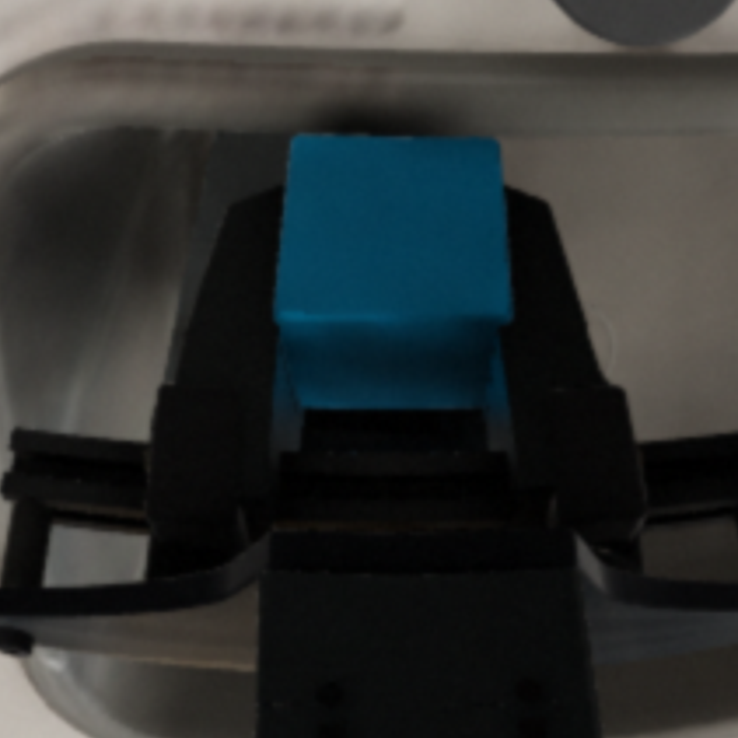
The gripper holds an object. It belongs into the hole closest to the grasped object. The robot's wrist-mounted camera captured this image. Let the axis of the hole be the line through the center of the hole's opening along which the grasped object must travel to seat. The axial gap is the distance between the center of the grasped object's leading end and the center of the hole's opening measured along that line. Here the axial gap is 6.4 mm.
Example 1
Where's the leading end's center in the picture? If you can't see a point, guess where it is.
[389, 324]
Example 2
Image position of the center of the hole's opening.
[344, 339]
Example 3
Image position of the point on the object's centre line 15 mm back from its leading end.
[393, 277]
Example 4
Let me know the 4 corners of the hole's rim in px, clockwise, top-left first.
[251, 249], [447, 261], [451, 437], [225, 423]
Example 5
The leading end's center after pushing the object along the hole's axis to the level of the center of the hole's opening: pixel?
[386, 345]
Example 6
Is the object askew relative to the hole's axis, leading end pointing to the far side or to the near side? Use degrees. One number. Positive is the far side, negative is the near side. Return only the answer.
6
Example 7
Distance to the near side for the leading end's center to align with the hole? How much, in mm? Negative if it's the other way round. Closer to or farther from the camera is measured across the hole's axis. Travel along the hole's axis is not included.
-0.4
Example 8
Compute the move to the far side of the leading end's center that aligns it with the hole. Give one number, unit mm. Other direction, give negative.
0.4
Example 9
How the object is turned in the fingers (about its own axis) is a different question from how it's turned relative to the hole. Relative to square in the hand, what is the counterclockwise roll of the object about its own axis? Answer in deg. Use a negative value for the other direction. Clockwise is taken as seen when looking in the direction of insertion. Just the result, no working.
-2
